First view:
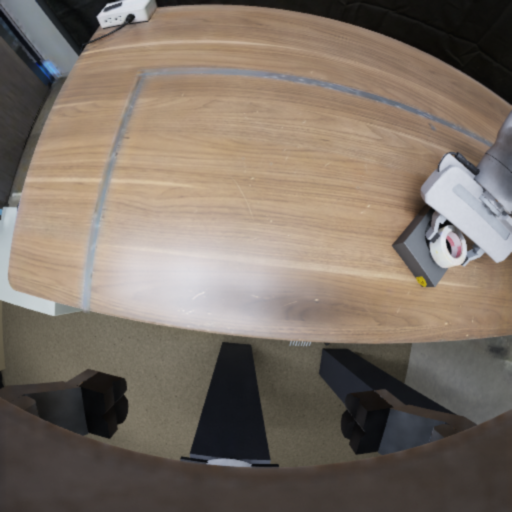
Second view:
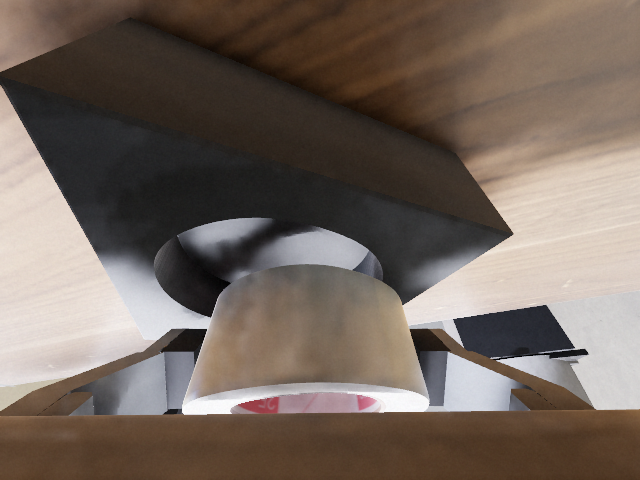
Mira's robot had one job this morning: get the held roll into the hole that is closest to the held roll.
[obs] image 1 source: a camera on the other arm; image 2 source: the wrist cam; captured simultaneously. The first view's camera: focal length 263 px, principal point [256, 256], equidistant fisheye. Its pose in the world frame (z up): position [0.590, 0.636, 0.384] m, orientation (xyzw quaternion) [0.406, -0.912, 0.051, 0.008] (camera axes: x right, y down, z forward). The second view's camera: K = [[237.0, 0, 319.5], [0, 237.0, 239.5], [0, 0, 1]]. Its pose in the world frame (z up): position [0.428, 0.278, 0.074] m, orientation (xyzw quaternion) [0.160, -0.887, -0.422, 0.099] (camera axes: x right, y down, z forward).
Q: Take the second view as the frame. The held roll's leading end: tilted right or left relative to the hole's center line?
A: Right
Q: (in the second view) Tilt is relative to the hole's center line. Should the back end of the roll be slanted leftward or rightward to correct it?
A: It should be slanted rightward.
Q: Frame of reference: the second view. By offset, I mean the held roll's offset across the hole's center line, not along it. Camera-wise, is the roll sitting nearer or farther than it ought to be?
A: farther
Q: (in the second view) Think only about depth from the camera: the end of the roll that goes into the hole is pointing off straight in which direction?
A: Away from the camera
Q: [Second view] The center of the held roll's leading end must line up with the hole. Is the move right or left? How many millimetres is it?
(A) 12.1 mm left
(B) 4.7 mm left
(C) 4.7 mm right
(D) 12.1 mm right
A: A
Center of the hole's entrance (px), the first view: [439, 238]
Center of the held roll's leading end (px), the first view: [443, 249]
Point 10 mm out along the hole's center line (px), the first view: [443, 237]
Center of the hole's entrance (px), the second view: [275, 291]
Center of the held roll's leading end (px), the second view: [309, 320]
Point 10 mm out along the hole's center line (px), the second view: [273, 321]
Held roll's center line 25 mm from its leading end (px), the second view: [309, 400]
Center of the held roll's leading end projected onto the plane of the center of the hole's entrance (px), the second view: [309, 309]
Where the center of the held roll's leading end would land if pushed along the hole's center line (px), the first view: [441, 249]
